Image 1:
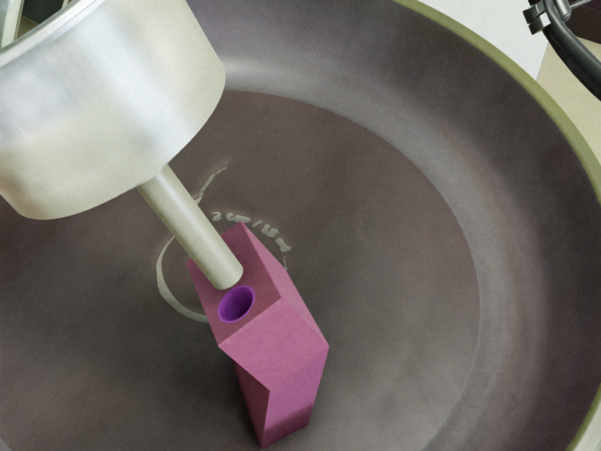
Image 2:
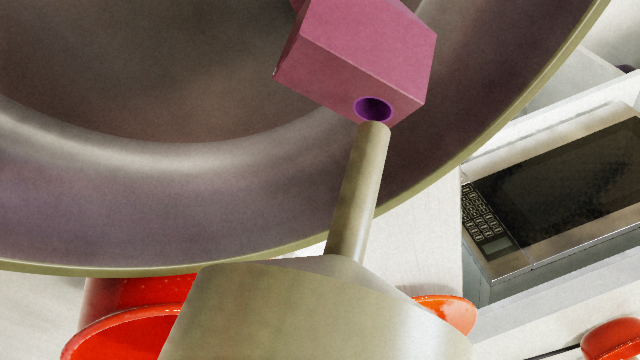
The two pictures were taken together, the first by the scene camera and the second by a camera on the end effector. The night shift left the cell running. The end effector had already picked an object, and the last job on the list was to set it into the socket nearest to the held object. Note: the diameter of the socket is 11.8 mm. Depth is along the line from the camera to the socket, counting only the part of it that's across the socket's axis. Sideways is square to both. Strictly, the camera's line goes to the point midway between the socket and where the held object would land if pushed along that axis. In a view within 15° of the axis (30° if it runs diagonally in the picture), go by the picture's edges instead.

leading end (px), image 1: [227, 276]
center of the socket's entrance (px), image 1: [236, 303]
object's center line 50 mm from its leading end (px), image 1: [131, 148]
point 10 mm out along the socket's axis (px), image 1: [217, 286]
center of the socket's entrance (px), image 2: [373, 110]
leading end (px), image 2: [373, 132]
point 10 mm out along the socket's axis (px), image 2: [366, 135]
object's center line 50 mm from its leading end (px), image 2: [334, 293]
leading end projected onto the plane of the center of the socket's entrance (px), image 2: [380, 103]
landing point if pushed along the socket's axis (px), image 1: [247, 295]

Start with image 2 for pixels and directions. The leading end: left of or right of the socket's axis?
right

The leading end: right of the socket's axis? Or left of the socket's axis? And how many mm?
right, 1.9 mm

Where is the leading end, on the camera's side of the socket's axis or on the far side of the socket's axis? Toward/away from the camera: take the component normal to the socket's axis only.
camera's side

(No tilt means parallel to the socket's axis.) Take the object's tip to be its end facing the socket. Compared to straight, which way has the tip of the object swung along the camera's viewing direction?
Away from the camera

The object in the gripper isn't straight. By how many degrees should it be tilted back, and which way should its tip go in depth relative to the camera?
7°, tip toward the camera
